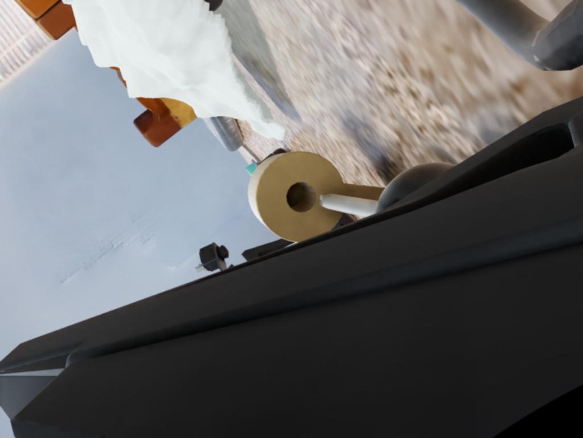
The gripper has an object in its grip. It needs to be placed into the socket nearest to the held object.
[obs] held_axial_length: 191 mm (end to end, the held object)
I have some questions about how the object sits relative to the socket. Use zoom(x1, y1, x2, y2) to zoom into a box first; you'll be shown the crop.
zoom(250, 120, 380, 250)
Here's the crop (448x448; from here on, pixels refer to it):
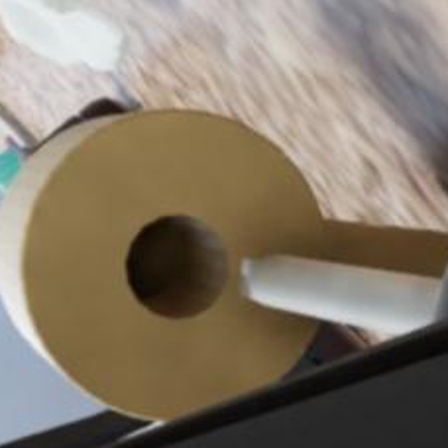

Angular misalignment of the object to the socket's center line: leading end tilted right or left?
Left

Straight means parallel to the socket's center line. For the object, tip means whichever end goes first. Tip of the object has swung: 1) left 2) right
1

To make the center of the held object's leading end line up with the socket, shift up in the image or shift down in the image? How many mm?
Up, 0.8 mm

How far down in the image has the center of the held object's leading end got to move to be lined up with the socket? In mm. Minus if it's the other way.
-0.8

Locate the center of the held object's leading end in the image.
(246,275)

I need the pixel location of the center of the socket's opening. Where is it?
(177,266)

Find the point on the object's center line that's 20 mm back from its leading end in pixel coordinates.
(308,286)

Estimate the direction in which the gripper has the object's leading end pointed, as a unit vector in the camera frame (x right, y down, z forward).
[-0.24, -0.08, 0.97]

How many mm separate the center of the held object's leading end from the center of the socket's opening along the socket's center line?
Can't tell exactly when looking along the axis: probably 0 to 20 mm. A look from the side would help.

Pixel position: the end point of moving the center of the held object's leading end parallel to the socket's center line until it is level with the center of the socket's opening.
(242,274)
